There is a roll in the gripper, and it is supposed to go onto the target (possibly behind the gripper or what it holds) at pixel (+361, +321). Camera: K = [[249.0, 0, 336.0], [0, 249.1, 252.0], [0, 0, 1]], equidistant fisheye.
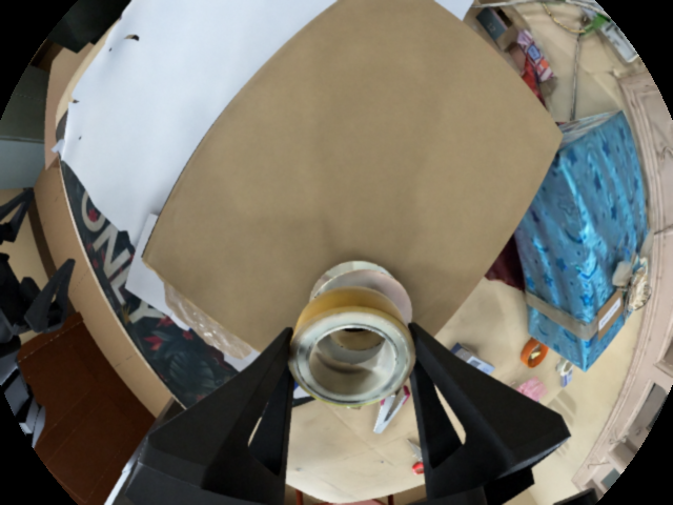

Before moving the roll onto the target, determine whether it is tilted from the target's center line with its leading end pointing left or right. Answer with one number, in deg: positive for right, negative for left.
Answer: 3
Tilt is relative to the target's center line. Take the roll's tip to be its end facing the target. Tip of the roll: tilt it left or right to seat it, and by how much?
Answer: Left by 3°
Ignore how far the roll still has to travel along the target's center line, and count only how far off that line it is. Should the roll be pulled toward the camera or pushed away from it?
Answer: pulled
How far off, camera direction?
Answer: 3 mm too far from the camera.
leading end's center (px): (350, 336)
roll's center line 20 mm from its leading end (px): (352, 361)
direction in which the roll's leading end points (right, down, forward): [0.02, -0.20, 0.98]
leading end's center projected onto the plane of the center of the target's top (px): (349, 329)
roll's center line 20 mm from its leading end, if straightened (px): (355, 360)
